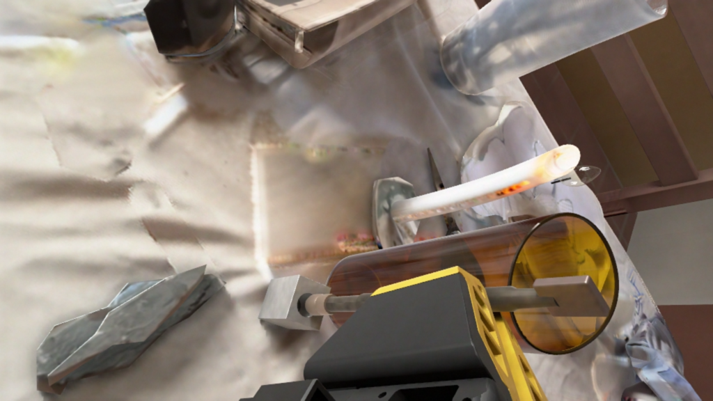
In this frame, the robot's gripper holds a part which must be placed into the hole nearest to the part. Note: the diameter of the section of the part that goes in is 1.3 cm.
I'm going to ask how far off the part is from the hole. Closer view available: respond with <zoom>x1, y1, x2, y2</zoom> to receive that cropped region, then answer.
<zoom>260, 260, 360, 360</zoom>
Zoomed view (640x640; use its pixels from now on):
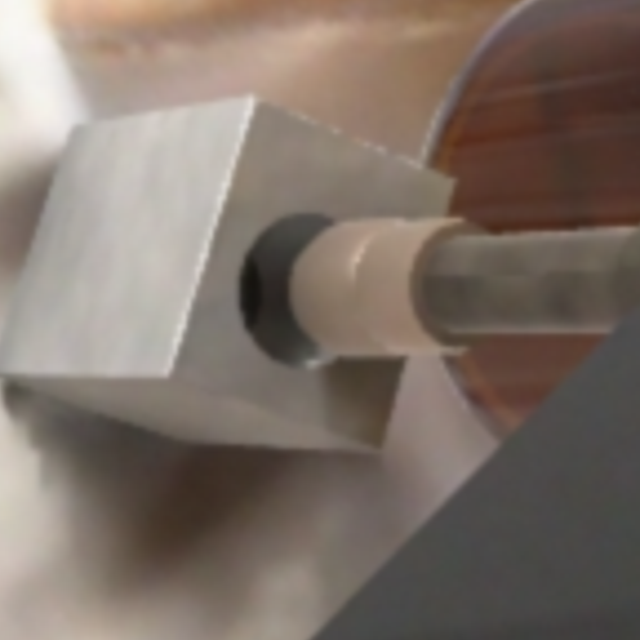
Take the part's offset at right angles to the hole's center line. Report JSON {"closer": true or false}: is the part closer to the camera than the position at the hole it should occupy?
{"closer": false}
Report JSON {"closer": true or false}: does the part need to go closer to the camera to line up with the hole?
{"closer": true}
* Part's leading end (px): [326, 289]
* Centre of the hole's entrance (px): [306, 289]
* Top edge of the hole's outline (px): [305, 212]
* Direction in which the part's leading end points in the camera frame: [-0.58, 0.22, 0.78]
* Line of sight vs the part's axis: 29°
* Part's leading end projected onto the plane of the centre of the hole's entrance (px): [322, 289]
